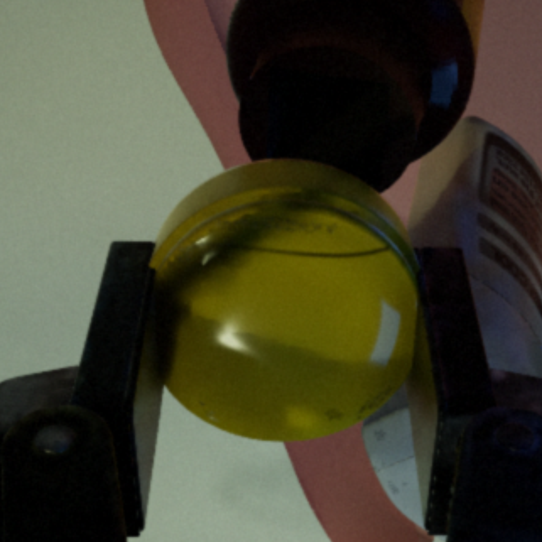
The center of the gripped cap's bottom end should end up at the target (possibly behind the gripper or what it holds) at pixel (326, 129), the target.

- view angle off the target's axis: 31 deg

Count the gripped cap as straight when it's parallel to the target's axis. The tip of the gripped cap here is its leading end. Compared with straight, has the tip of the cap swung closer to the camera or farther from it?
farther

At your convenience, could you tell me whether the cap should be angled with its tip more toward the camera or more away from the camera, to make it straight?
Toward
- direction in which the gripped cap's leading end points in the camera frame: [-0.07, -0.51, 0.86]
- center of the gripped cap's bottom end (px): (283, 281)

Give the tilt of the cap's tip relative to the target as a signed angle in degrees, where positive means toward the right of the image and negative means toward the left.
-10°

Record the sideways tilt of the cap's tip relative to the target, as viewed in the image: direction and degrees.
Left, 10°
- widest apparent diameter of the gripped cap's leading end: 267 px
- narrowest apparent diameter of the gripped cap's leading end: 231 px
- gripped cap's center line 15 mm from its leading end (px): (285, 335)
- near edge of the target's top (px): (352, 50)

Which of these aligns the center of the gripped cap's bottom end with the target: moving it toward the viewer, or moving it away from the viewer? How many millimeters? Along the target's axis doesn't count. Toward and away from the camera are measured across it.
toward, 3.6 mm

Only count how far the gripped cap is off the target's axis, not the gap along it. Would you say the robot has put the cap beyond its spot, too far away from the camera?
Yes
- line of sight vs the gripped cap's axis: 30 deg
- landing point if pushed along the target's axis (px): (327, 148)
